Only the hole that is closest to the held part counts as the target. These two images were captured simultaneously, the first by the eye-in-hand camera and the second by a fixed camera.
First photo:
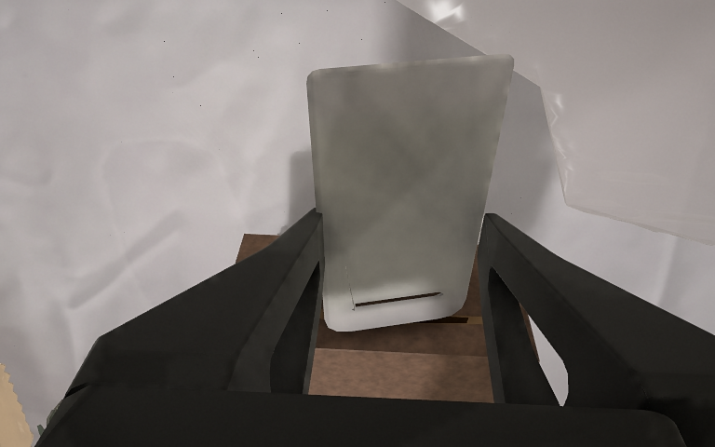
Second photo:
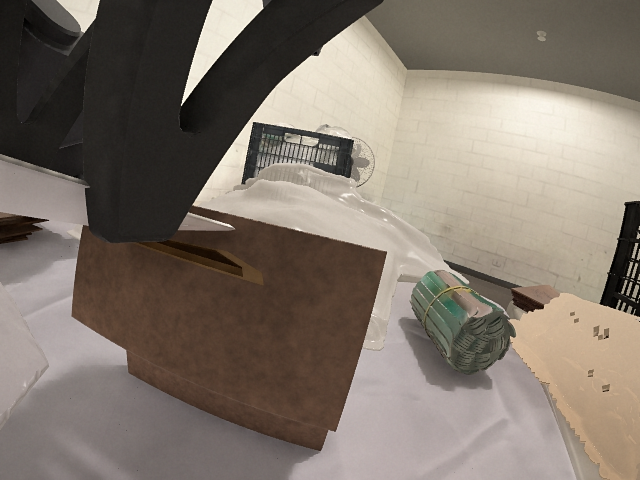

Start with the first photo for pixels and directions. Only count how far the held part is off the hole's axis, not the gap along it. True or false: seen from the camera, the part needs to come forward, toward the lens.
False
